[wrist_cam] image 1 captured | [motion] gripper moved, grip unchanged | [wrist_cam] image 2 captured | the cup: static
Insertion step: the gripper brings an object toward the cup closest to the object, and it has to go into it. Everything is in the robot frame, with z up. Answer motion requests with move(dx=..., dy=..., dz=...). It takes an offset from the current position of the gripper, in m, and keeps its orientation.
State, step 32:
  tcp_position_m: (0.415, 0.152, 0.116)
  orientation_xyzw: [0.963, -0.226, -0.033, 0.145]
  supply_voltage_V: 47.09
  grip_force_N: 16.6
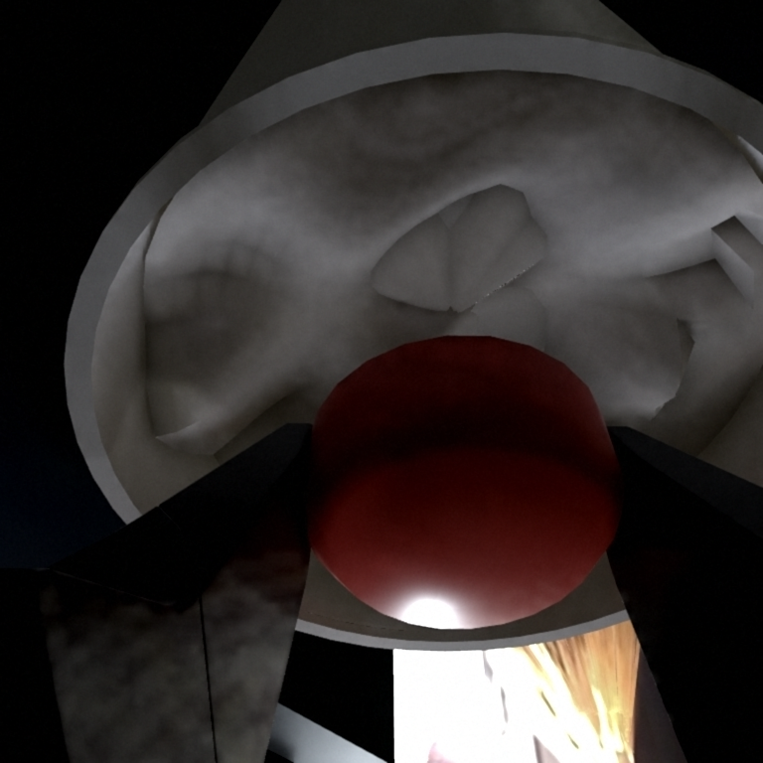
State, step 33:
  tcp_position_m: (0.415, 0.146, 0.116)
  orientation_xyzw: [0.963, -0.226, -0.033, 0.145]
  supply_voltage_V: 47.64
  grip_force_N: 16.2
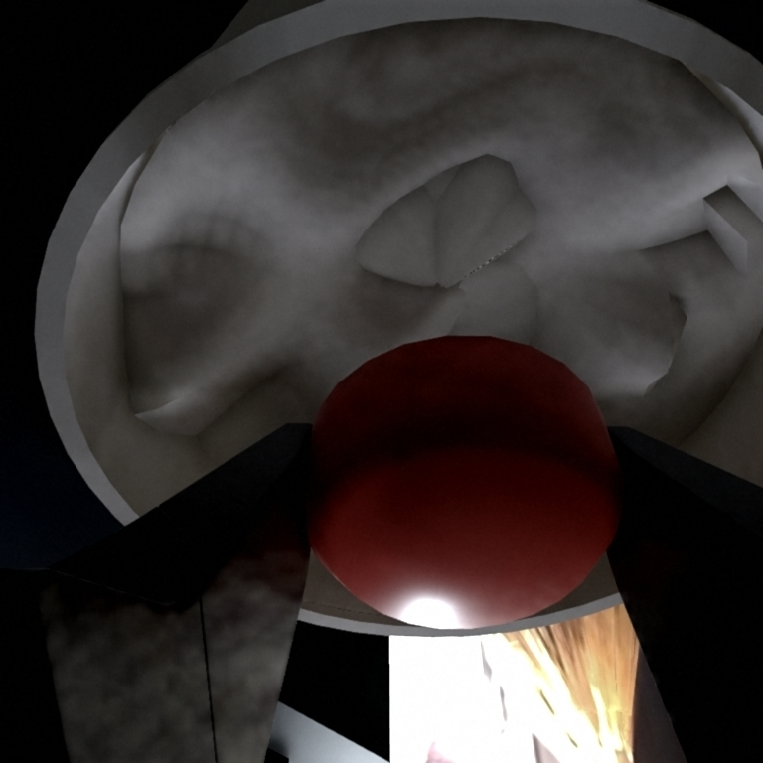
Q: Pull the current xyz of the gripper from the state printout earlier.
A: (0.415, 0.146, 0.116)
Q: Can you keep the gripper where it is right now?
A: move(dx=0.000, dy=0.000, dz=0.000)
